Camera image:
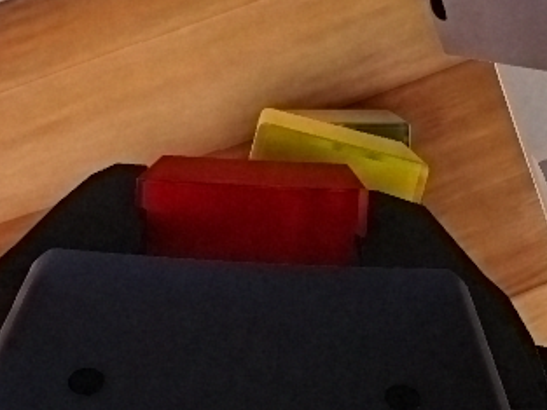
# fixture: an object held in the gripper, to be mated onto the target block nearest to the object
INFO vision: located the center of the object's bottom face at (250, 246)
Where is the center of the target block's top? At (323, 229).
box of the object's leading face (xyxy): [154, 154, 348, 332]
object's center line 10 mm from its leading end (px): (249, 260)
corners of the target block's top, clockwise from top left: (260, 121), (432, 165), (382, 330), (214, 289)
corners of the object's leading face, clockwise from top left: (160, 154), (348, 163), (337, 332), (154, 323)
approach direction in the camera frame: [0.03, 0.01, 1.00]
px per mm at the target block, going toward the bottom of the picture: 5.9
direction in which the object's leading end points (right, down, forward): [0.01, 0.05, 1.00]

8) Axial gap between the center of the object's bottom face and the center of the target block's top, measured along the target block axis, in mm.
Unclear when looking along the axis: roughly 0 to 12 mm. A look from the side would settle it.
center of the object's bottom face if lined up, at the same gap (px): (324, 234)
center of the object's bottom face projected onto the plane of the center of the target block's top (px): (251, 240)

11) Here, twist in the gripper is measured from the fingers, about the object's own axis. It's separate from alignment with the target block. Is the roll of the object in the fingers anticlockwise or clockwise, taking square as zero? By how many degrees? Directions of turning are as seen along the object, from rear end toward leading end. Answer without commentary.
0°

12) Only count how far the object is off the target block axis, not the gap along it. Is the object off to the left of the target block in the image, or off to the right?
It's off to the left.

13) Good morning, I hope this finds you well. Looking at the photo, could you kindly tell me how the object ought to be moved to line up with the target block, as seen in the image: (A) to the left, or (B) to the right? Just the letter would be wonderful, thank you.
B

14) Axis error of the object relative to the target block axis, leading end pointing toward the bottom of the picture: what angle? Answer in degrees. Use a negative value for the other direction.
2

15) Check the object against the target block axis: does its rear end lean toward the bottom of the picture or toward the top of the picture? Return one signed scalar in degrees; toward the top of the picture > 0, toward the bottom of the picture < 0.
2

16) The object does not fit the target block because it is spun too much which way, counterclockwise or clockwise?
counterclockwise

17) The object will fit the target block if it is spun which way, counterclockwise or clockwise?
clockwise

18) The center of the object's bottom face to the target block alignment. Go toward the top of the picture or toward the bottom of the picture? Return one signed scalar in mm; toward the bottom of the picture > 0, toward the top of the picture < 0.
-1.9

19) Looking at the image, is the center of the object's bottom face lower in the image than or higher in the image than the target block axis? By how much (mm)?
lower, 1.9 mm
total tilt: 3°
